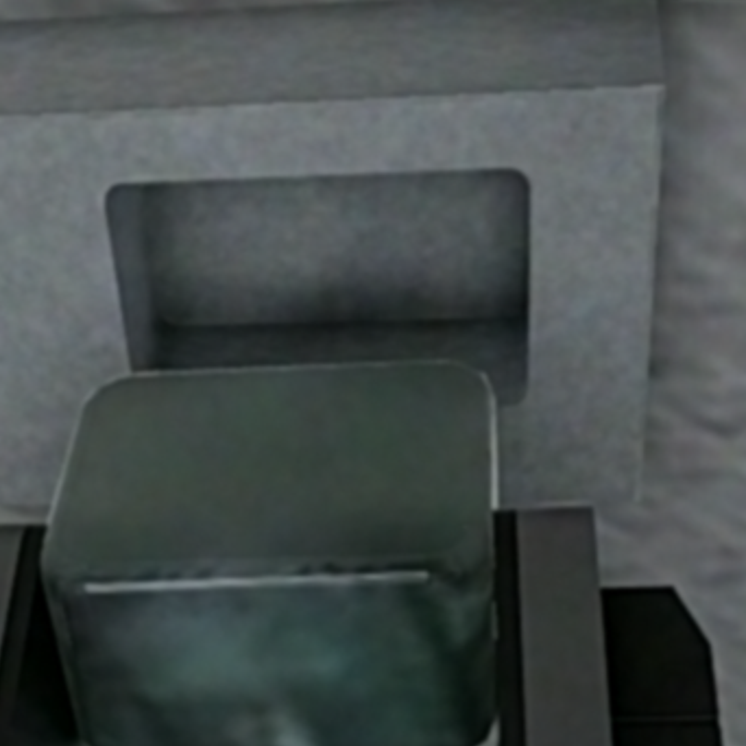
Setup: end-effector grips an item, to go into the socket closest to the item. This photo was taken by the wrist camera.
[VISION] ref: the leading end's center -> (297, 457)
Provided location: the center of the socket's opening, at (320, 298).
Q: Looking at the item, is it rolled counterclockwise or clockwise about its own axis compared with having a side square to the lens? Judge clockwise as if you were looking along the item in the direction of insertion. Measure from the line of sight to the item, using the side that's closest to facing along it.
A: counterclockwise
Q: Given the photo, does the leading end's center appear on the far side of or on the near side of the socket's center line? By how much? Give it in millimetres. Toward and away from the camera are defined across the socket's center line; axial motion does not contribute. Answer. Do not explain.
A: 2.2 mm to the near side
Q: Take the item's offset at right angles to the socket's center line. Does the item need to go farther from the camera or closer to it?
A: Farther from the camera, by 2.2 mm.
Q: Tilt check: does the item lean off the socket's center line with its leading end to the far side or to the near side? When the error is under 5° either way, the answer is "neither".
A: neither
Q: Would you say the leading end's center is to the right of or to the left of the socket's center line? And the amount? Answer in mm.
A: 0.2 mm right
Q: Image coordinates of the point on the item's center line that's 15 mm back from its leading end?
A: (279, 580)
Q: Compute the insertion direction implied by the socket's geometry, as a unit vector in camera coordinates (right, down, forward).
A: [0.15, -0.68, 0.72]
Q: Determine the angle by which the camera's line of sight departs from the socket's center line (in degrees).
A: 32.3
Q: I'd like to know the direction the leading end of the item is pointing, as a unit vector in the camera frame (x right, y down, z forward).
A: [0.14, -0.67, 0.73]
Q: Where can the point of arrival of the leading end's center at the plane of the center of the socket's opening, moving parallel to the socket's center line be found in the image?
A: (326, 277)
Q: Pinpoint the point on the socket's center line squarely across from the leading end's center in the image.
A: (290, 478)
